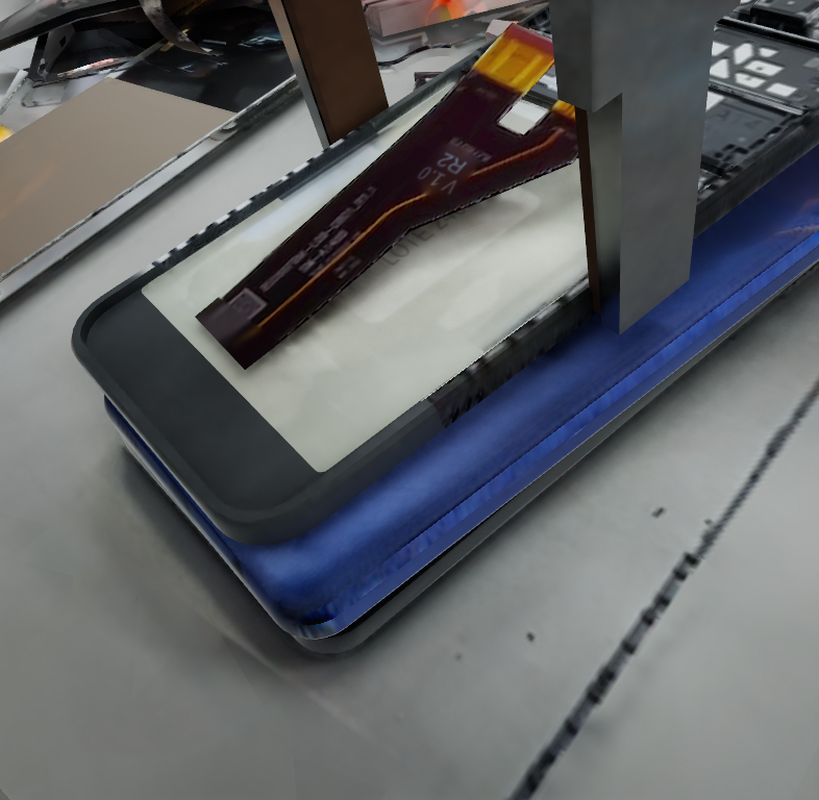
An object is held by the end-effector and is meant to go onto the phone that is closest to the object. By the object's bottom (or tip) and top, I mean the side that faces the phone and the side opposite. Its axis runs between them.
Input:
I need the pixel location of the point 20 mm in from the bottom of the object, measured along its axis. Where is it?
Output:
[468, 124]
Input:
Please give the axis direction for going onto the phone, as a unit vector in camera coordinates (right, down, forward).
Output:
[0.22, 0.68, 0.70]
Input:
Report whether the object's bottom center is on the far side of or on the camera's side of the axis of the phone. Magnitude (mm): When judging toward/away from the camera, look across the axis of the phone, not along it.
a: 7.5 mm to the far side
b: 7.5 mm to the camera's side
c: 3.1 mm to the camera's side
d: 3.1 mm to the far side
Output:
a
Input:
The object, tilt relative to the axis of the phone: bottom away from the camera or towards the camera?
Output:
Away
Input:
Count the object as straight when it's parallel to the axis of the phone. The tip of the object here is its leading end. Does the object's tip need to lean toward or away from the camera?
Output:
It needs to lean toward the camera.
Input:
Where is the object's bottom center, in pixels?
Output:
[480, 210]
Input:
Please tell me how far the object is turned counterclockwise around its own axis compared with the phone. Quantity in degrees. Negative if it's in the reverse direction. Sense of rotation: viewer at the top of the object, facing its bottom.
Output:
-2
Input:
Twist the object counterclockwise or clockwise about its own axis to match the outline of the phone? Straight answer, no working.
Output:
Counterclockwise
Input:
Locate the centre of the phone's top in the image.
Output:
[511, 257]
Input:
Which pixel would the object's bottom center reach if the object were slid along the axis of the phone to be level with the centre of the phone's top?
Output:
[482, 238]
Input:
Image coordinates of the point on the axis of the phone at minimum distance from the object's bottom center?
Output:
[509, 229]
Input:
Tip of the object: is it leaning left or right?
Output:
Right.
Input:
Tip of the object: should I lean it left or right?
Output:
Left.
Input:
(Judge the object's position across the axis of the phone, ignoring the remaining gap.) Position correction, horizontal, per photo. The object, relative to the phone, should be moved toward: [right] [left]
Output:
Right
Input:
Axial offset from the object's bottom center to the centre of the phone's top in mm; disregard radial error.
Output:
6.9 mm
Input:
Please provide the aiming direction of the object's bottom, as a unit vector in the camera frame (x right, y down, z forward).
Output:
[0.28, 0.63, 0.72]
